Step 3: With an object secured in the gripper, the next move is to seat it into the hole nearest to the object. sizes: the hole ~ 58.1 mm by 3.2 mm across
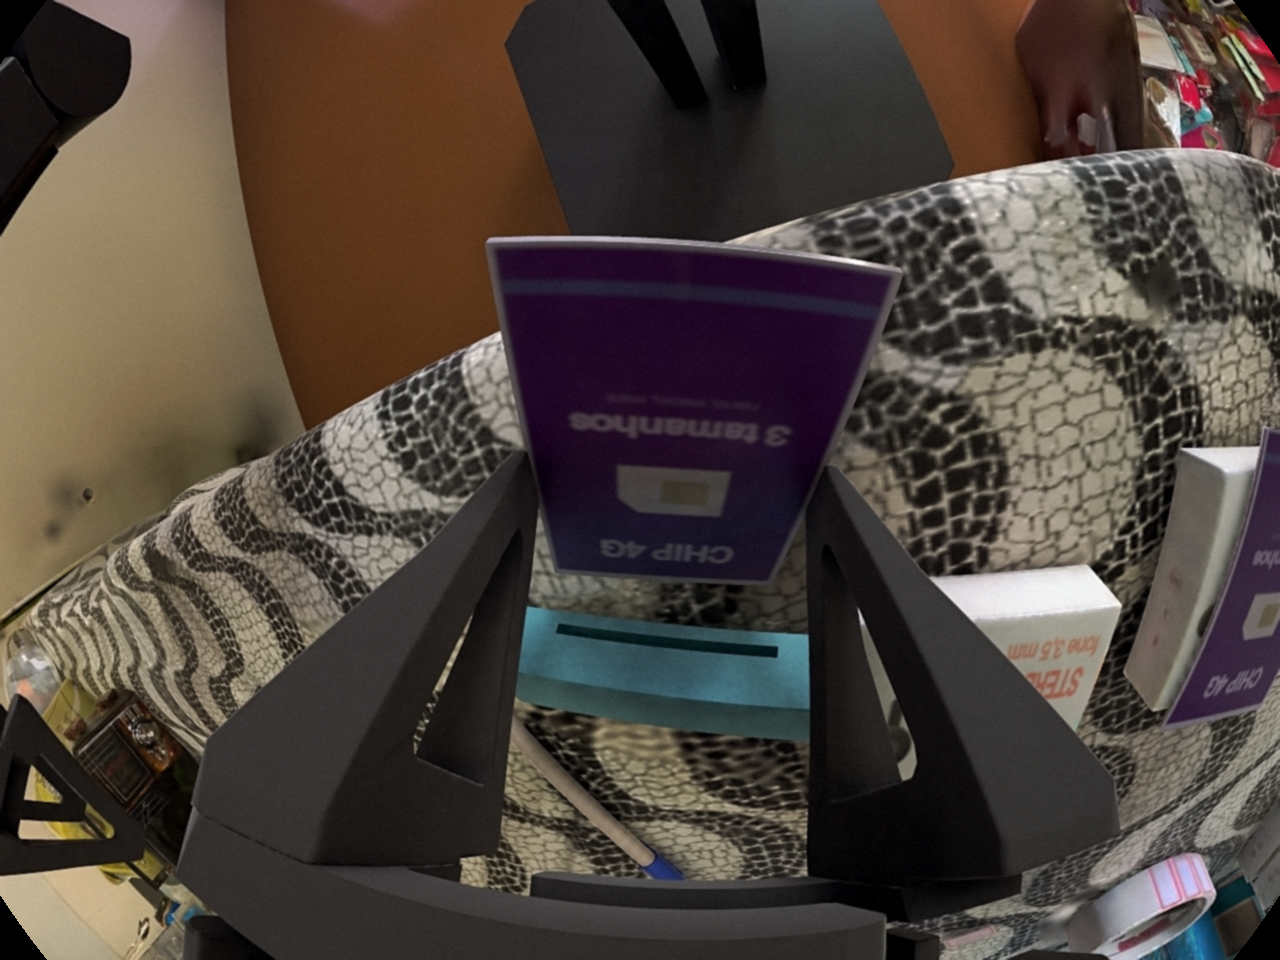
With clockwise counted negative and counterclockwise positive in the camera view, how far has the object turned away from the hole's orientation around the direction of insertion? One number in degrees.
+8°
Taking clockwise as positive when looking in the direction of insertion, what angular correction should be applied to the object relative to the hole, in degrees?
8°
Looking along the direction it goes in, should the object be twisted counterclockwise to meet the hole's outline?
No.
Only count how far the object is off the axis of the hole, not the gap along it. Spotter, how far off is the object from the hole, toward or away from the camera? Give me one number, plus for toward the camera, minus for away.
-15.0 mm
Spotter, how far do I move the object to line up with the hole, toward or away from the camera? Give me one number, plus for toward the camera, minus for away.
+15.0 mm
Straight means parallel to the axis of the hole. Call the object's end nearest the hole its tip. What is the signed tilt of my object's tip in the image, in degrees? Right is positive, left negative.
-9°
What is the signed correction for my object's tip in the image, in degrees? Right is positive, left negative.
9°
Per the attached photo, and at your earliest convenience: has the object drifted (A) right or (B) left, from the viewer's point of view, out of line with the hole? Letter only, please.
A
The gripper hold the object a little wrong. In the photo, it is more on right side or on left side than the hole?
Right side
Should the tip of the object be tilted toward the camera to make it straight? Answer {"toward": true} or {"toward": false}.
{"toward": true}
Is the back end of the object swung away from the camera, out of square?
No
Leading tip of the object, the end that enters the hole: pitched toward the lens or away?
Away
